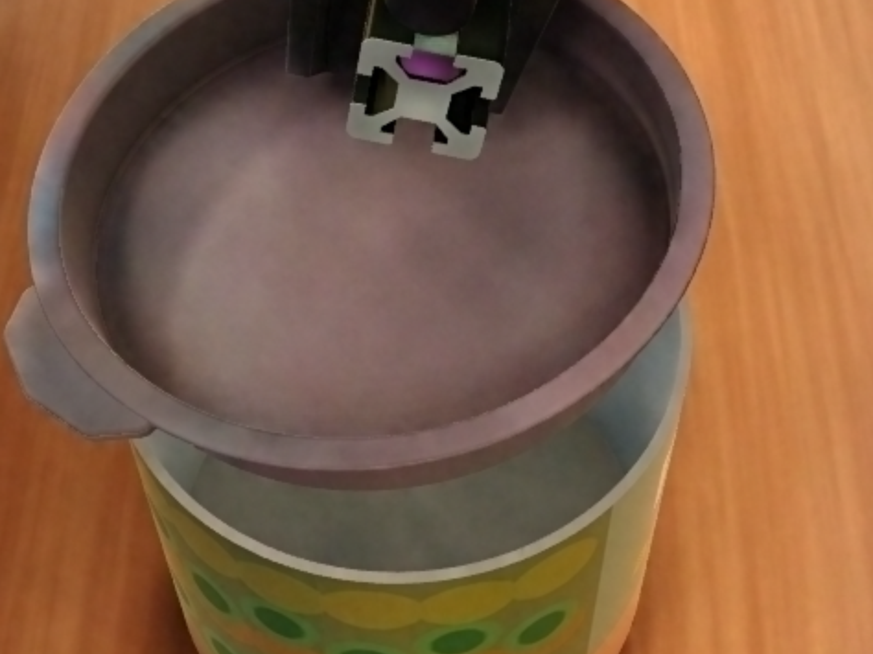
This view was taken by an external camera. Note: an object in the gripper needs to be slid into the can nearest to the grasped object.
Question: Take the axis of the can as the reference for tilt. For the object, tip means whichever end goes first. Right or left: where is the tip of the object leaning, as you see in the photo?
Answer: right
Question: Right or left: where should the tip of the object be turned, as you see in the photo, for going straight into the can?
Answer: left
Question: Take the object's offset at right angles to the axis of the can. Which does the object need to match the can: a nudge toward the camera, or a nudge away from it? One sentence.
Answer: It needs a nudge toward the camera.
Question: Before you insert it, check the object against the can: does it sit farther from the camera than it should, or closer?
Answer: Farther
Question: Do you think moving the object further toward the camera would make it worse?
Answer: No
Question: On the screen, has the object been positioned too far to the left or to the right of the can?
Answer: It has been positioned too far to the left.
